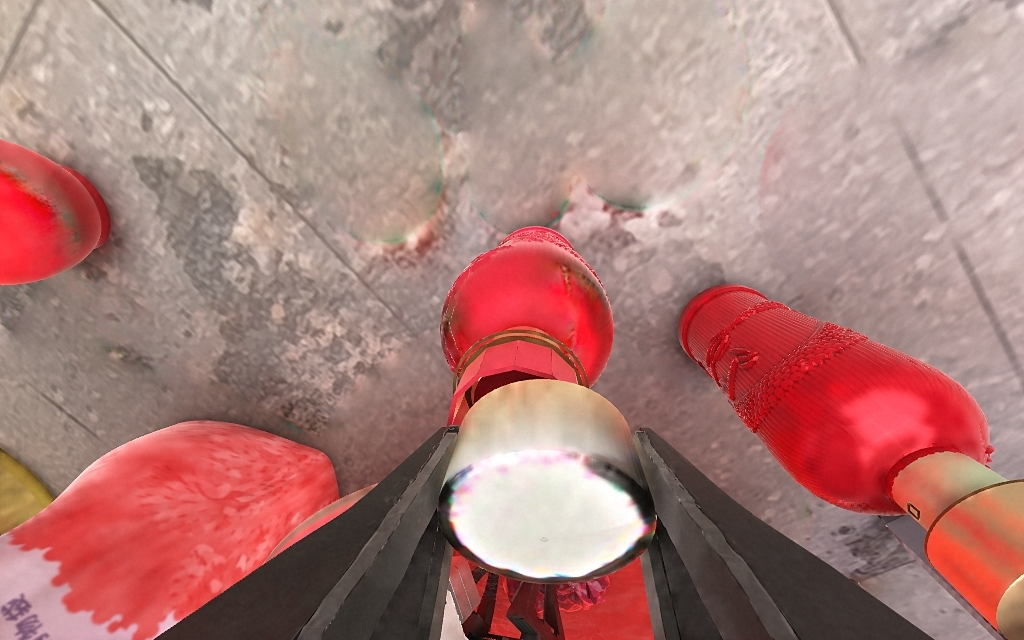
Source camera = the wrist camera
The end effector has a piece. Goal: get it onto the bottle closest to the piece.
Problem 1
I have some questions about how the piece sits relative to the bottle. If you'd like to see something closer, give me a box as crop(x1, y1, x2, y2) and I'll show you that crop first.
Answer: crop(380, 230, 690, 540)
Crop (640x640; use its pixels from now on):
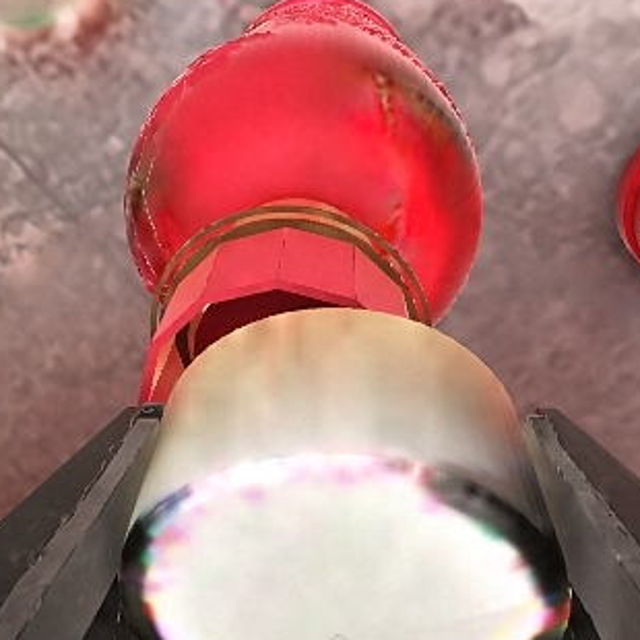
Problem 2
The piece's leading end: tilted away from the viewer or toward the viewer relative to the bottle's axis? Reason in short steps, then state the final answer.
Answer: Leading end at (337, 445)
20 mm back along its center line: (337, 593)
If it were straight, that would be at (337, 571)
The difference has a component of 24.1 px away from the viewer
At about 7.36 px/mm, that's 24.1 / 7.36 = 3.3 mm
Its rear end leans asin(3.3 / 20) = 9° that way, so its leading end points toward the viewer
So: toward
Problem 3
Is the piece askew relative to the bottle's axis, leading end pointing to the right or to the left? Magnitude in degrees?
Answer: 1 degree left
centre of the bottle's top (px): (280, 412)
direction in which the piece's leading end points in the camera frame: [0.08, -0.47, 0.88]
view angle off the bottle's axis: 36 degrees
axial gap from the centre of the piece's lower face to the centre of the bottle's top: 6.4 mm
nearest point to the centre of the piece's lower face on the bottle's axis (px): (277, 442)
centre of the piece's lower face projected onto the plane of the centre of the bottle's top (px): (337, 415)
